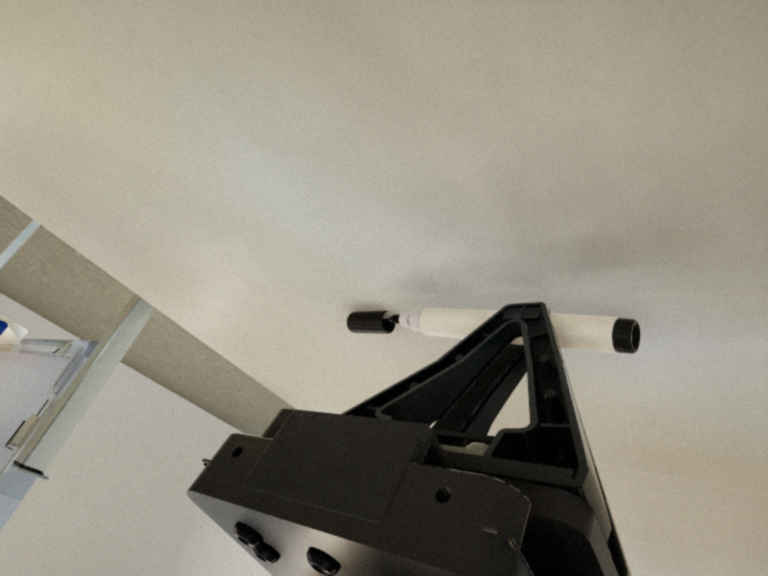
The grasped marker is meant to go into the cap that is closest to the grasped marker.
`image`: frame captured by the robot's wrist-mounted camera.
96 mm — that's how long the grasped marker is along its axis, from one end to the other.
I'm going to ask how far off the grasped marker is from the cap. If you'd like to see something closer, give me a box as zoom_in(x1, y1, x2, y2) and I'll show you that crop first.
zoom_in(310, 230, 470, 390)
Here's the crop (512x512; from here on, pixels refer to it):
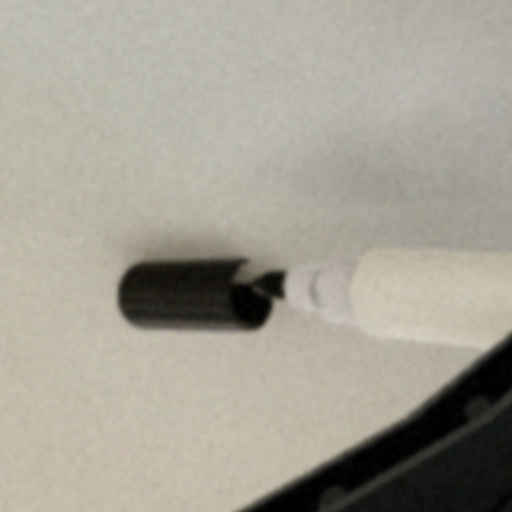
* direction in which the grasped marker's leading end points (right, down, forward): [-0.73, -0.01, 0.68]
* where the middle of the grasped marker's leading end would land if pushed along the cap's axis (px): (197, 284)
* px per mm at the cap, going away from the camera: 4.4
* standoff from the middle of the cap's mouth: 0.0102 m
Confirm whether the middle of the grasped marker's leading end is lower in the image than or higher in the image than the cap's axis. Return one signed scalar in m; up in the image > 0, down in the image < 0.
0.0015
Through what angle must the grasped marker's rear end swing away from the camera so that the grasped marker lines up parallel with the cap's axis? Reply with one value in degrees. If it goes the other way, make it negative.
4
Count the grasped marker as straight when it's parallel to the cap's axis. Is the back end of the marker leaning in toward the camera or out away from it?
toward
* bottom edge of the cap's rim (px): (253, 326)
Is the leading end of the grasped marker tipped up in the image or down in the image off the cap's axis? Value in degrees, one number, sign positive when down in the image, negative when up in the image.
-4
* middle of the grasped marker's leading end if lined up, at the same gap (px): (309, 293)
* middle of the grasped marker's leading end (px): (255, 283)
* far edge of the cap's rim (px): (272, 294)
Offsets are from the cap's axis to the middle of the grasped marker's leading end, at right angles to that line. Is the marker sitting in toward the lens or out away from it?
in
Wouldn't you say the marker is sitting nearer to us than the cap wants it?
Yes
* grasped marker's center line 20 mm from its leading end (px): (374, 291)
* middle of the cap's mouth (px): (252, 294)
